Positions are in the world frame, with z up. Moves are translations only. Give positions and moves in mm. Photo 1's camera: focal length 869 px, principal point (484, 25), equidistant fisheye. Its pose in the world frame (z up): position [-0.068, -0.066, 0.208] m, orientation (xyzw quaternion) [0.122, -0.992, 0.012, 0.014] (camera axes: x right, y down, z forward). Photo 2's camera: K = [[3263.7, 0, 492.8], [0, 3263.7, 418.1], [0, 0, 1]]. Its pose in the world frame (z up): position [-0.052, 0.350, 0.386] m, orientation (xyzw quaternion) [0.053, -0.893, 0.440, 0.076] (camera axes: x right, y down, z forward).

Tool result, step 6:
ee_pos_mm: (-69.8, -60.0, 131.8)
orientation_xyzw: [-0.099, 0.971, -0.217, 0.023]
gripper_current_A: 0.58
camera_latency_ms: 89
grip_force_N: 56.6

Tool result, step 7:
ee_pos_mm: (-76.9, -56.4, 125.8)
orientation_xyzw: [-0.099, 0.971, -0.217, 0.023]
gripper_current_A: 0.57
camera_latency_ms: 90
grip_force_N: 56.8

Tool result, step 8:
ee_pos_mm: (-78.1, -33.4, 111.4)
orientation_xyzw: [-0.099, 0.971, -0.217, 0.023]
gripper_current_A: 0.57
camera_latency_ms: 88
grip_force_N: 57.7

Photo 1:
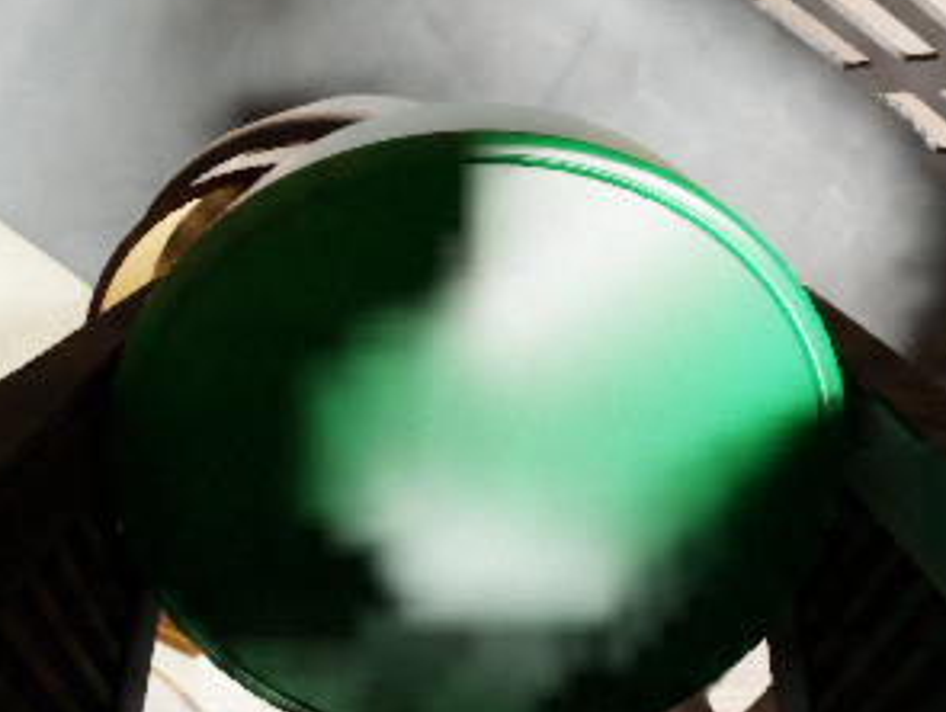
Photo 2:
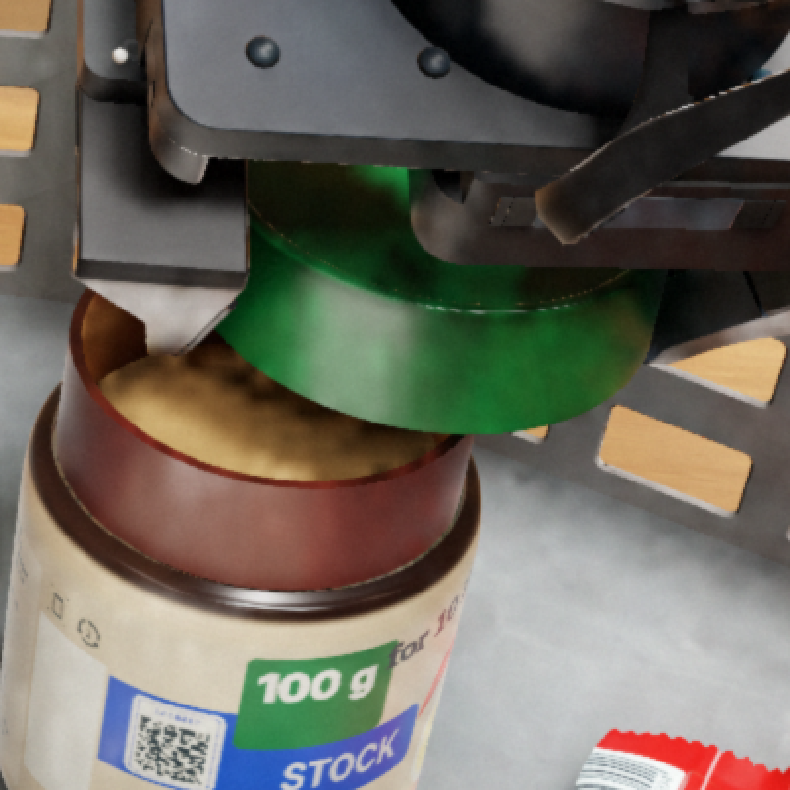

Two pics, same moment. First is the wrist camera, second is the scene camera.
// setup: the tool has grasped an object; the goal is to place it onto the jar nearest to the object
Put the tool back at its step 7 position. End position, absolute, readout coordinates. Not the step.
(-76.9, -56.4, 125.8)

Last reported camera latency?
88 ms

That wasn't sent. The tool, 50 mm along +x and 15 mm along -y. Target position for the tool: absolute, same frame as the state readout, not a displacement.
(-28.1, -48.4, 111.4)
